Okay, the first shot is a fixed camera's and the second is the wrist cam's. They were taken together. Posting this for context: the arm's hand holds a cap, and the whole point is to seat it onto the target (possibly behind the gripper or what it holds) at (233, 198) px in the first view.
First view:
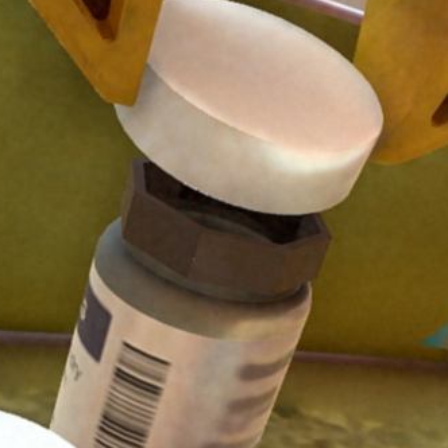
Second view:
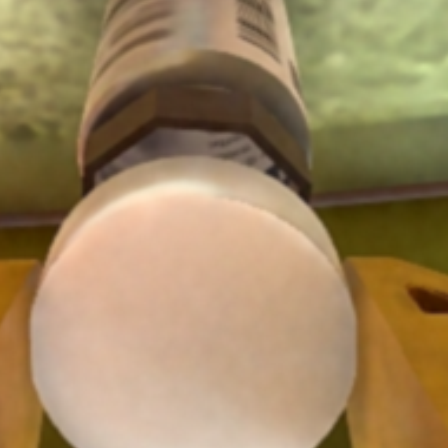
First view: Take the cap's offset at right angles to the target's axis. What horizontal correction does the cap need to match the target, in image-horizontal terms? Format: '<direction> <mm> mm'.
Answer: right 2 mm
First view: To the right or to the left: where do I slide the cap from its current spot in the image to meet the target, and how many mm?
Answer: To the right, 2 mm
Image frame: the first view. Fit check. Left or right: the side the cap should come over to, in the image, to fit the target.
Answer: Right
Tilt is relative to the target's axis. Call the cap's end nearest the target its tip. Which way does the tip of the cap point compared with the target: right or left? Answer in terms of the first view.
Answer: Left
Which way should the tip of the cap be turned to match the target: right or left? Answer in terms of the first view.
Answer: Right
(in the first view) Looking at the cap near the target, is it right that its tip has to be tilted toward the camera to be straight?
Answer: Yes
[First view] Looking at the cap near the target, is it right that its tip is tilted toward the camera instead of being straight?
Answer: No
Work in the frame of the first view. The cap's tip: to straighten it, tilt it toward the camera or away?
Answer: Toward, by 14°.
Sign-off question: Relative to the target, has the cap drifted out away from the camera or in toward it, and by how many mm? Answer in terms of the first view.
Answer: Out away from the camera, 5 mm
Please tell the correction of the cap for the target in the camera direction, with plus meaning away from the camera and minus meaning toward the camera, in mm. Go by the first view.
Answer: -5 mm
